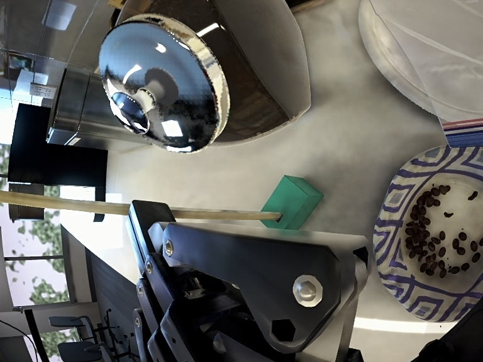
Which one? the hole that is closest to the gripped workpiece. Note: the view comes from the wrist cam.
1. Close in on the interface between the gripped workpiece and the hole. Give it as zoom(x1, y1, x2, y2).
zoom(210, 190, 310, 290)
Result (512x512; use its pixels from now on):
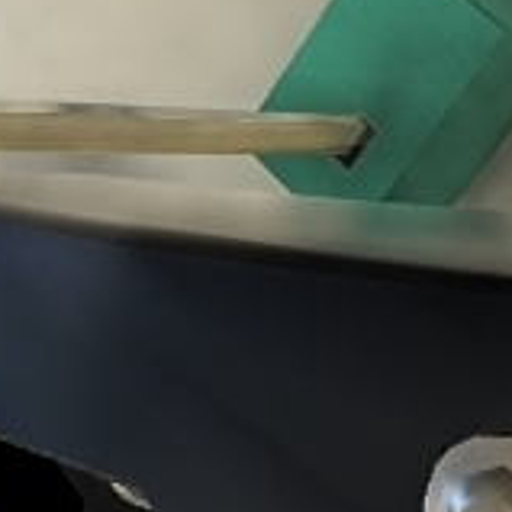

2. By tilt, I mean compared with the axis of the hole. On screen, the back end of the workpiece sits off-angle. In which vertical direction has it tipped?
Up

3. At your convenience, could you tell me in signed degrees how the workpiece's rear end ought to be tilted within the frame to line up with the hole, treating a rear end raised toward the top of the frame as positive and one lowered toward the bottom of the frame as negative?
-5°

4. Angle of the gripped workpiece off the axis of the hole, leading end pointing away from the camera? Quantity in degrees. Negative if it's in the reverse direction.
-4

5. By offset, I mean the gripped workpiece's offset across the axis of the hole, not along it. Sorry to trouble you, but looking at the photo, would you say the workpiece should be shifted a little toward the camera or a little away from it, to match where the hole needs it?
away

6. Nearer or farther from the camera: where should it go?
farther

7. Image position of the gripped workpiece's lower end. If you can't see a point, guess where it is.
(351, 135)

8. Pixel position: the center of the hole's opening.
(353, 142)

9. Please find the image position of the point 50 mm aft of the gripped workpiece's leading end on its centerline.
(163, 132)

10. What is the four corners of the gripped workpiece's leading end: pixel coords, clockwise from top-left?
(357, 114), (367, 124), (345, 155), (335, 145)

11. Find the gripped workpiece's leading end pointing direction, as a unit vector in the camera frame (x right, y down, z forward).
[0.68, 0.12, 0.72]

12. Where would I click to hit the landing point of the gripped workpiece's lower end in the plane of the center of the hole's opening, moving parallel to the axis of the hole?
(362, 133)
